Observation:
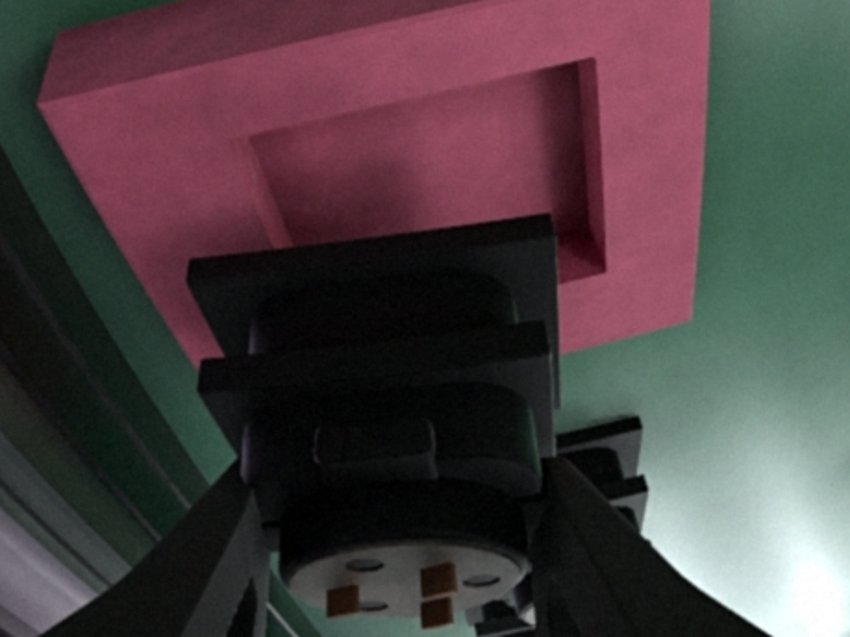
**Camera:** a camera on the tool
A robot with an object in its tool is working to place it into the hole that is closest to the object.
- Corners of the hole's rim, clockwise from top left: (226,139), (596,55), (606,272), (314,337)

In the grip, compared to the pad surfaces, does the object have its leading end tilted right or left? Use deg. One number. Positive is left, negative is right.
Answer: 3

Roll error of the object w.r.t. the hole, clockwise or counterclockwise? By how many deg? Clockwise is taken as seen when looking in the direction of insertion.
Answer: Clockwise, 2°

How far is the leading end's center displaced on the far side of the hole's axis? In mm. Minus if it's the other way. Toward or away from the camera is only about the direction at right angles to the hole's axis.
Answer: 9.0

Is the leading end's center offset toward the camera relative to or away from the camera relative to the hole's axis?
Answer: Away

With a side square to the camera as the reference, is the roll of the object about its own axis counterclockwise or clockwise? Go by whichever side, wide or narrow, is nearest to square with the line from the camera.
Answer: Counterclockwise
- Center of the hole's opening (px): (438,215)

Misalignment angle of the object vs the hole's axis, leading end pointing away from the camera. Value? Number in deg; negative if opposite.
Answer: 0
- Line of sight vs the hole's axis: 48°
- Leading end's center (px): (392,333)

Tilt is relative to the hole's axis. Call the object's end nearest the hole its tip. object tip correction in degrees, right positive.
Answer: -4

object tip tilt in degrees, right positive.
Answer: 4

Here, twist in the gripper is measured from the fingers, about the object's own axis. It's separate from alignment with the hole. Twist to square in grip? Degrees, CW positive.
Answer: +9°
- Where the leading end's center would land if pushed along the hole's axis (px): (382,268)
